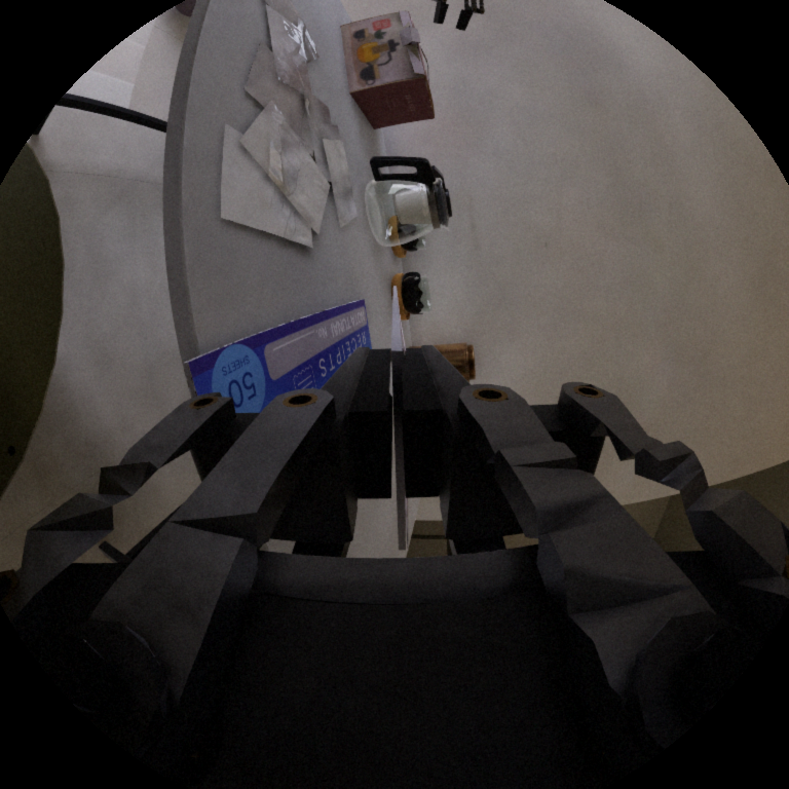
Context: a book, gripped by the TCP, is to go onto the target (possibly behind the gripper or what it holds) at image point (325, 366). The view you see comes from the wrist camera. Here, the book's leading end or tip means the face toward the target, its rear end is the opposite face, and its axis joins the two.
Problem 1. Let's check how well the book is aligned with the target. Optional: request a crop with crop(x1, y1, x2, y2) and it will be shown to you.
crop(30, 160, 490, 620)
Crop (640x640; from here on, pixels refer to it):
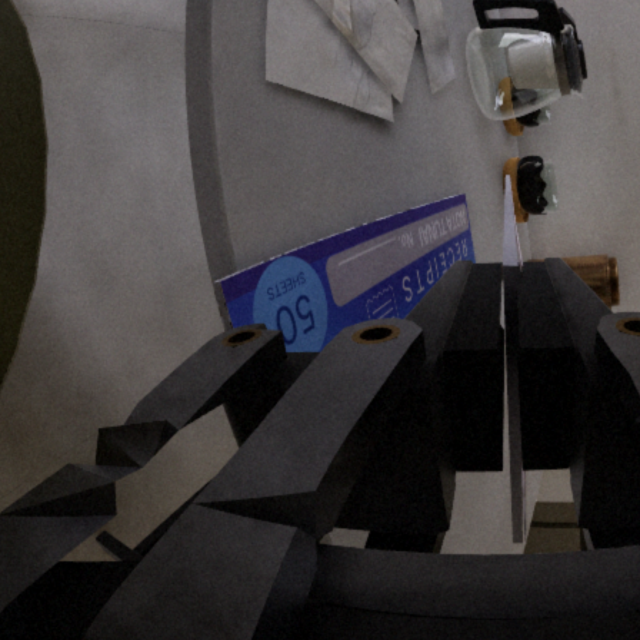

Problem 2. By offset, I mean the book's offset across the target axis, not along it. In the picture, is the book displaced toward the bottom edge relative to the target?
No

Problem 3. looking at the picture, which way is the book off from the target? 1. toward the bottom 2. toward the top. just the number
2

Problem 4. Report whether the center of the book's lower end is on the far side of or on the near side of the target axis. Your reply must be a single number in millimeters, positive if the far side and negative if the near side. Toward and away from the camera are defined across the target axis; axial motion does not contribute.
-8.0

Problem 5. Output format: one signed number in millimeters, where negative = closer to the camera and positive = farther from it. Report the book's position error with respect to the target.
-8.0

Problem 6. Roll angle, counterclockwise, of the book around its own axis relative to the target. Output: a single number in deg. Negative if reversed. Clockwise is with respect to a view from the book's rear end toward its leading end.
3

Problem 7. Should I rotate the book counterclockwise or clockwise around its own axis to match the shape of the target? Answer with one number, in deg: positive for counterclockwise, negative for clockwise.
-3

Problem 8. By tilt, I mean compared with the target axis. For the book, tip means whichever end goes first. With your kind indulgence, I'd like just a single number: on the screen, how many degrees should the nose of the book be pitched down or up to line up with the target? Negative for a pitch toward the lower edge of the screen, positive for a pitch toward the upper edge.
-3°

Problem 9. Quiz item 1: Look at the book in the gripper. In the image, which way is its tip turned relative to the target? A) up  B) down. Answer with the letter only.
A

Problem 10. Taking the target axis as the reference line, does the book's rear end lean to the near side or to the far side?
far side

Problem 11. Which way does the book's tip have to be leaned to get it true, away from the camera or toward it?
Away

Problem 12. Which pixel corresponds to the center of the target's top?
(411, 286)

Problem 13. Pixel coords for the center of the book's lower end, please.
(507, 275)

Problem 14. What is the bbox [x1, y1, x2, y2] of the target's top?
[216, 192, 480, 504]

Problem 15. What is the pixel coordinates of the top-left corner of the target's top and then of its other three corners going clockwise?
(216, 281), (465, 192), (480, 290), (304, 504)

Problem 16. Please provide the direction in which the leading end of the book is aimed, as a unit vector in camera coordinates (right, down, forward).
[-1.00, 0.03, 0.01]

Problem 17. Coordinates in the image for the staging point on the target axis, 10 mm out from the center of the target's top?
(425, 285)

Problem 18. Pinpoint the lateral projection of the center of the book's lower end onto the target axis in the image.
(511, 277)
